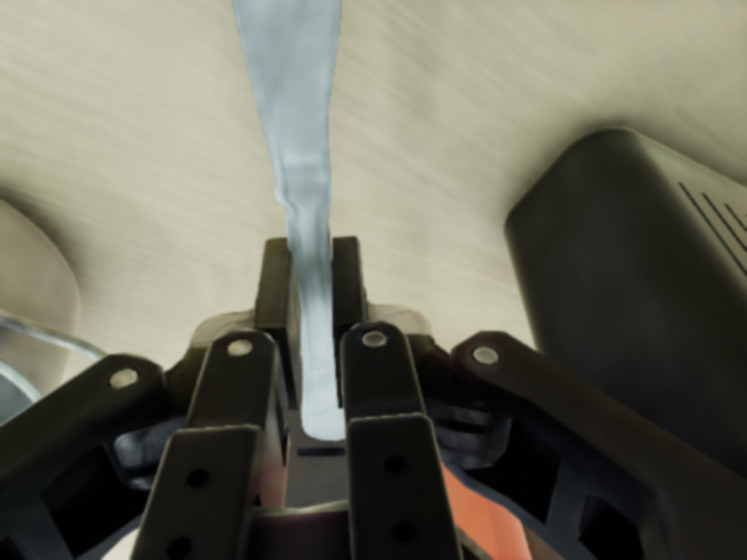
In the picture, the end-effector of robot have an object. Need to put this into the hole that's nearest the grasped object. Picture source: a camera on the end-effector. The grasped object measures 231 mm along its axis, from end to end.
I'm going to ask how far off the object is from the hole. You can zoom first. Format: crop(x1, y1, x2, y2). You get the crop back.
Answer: crop(230, 340, 450, 560)
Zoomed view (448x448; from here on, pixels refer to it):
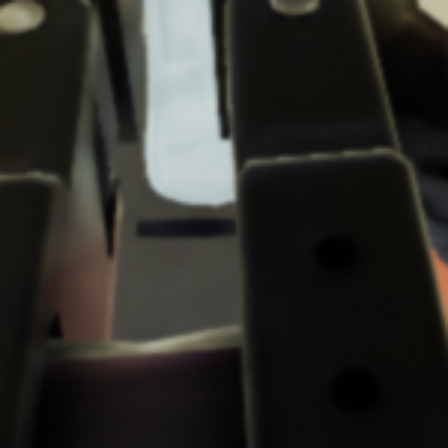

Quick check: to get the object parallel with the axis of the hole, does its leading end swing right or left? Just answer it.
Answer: Left

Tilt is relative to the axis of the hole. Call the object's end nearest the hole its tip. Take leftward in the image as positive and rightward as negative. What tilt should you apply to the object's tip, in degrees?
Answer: 10°

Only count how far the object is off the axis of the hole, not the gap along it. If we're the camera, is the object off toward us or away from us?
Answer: toward us

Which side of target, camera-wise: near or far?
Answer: Near.
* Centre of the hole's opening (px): (190, 228)
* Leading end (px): (214, 198)
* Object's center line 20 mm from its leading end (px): (207, 138)
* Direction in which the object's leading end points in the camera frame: [0.01, 0.69, 0.73]
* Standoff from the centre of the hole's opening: 30.1 mm
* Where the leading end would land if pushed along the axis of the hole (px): (197, 266)
